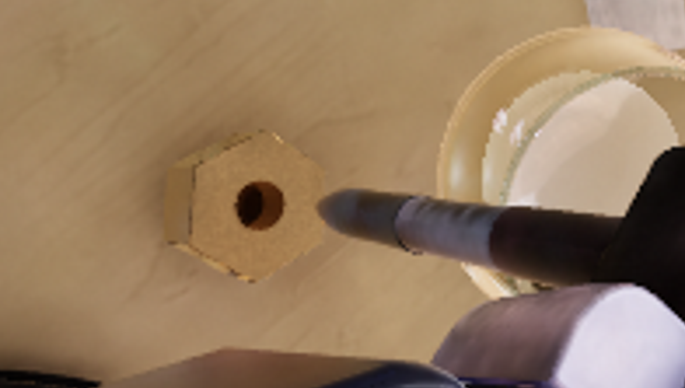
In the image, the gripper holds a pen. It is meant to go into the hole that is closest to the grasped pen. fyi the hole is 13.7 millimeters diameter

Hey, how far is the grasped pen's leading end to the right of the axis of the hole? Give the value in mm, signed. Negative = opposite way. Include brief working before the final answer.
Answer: Leading end at [318, 206], hole at [260, 205]
Gap along the axis ≈ 63.3 mm
Pushed straight in, it lands at [246, 202]
Its miss has a component of 13.8 px to the left
Scale that way ≈ 3.66 px/mm
Offset = 13.8 / 3.66 = 3.8 mm
So: -3.8
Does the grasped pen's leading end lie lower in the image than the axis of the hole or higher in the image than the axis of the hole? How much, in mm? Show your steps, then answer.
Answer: Leading end at [318, 206], hole at [260, 205]
Gap along the axis ≈ 63.3 mm
Pushed straight in, it lands at [246, 202]
Its miss has a component of 3.0 px toward the top of the picture
Scale that way ≈ 3.68 px/mm
Offset = 3.0 / 3.68 = 0.8 mm
So: Higher, 0.8 mm
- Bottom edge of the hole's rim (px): [259, 230]
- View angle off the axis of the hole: 14°
